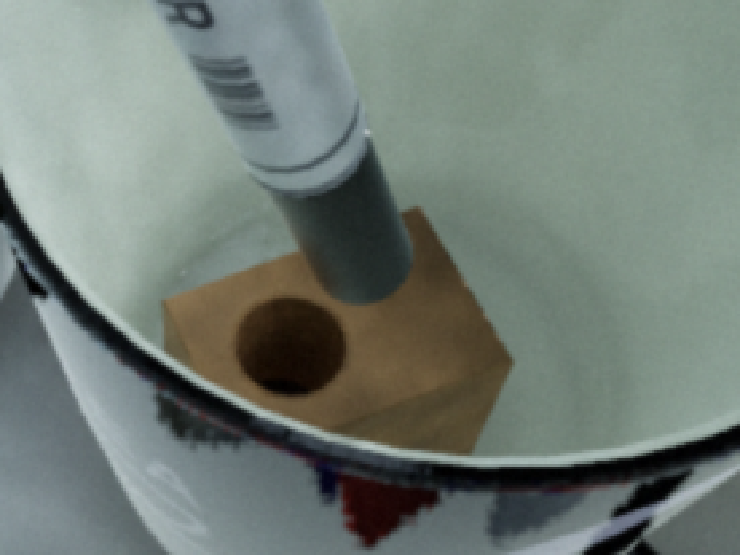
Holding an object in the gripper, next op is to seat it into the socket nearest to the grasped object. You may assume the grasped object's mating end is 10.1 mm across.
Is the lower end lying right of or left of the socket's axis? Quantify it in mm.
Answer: right, 6 mm
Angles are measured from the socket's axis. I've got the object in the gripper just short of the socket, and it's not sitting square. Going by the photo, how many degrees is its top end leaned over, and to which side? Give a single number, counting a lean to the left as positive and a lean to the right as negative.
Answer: 15°
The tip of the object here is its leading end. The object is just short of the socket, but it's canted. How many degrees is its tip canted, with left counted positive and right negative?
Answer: -15°
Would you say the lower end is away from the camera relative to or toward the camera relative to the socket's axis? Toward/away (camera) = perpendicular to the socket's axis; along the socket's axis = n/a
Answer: toward
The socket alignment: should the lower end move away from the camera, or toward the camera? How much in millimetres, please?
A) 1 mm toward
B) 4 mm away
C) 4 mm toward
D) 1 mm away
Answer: B
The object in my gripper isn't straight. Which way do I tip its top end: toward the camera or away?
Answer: Away from the camera.
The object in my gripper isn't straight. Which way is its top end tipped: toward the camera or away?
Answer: Toward the camera.
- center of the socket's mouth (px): [290, 345]
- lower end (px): [363, 260]
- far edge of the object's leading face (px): [368, 214]
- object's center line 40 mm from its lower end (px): [269, 66]
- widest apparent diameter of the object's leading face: 101 px
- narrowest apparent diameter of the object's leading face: 90 px
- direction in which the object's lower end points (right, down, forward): [0.38, 0.35, 0.86]
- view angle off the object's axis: 25 deg
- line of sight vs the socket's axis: 27 deg
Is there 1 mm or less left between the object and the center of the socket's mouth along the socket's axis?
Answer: no
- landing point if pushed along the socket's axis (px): [337, 380]
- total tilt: 18 deg
